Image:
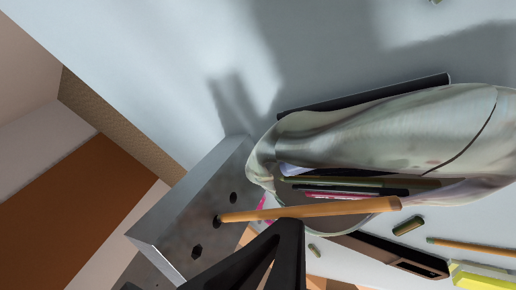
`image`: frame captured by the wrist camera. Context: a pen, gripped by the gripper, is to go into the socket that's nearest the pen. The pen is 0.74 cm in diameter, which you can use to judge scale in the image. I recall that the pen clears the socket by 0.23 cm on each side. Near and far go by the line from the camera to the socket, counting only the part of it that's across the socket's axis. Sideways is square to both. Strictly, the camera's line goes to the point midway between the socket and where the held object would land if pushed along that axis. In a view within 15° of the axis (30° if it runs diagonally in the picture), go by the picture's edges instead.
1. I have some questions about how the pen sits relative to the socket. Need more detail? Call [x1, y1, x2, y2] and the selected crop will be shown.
[180, 150, 280, 250]
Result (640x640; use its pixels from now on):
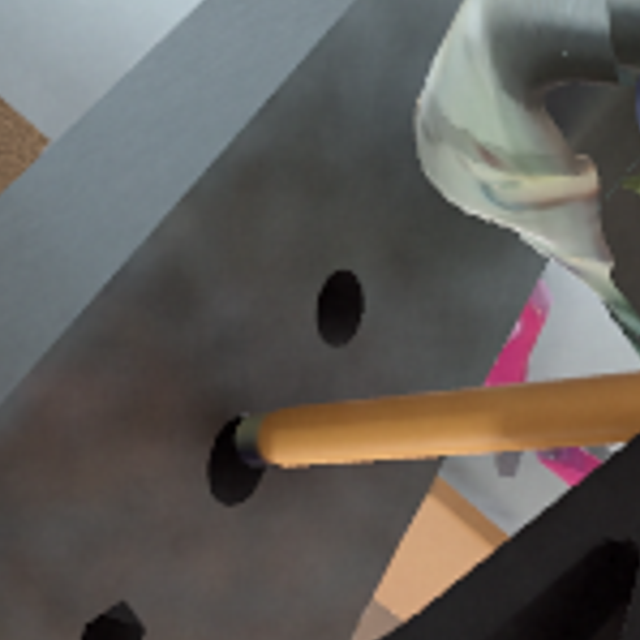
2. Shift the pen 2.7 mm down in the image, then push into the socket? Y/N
No. Swing the pen's rear end 10° down in the image and 9° farther from the camera, pivoting on its leading end. Then make that move, and push it straight in.
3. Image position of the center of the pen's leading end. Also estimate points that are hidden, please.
[247, 439]
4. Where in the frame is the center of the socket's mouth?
[238, 459]
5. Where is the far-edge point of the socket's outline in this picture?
[266, 464]
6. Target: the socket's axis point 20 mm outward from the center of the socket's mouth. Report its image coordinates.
[352, 482]
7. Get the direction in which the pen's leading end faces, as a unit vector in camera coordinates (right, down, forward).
[-0.78, 0.27, 0.56]
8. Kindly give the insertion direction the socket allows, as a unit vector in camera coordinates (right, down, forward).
[-0.85, 0.06, 0.52]
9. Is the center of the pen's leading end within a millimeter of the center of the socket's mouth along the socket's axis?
Yes
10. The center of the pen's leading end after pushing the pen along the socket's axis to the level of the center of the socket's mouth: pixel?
[242, 438]
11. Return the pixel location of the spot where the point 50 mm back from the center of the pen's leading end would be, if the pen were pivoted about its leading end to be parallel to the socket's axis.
[563, 499]
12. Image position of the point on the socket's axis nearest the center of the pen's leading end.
[243, 460]
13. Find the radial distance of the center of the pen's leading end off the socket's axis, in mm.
2.7 mm
